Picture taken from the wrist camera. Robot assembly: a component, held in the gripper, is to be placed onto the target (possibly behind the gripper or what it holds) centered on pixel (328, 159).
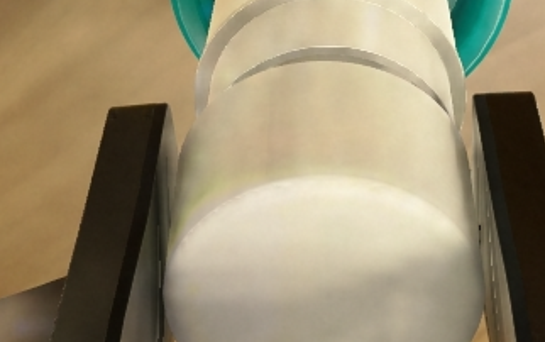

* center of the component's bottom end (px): (323, 179)
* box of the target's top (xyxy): [200, 46, 459, 262]
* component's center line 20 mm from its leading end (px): (323, 311)
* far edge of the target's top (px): (324, 262)
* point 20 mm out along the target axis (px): (324, 274)
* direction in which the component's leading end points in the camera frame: [-0.01, -0.51, 0.86]
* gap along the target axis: 4 mm
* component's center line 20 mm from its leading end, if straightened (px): (318, 300)
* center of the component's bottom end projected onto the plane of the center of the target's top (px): (324, 159)
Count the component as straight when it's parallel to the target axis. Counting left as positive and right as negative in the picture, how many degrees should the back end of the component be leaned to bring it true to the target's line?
2°
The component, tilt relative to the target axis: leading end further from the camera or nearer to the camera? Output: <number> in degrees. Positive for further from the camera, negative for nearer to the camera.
-4
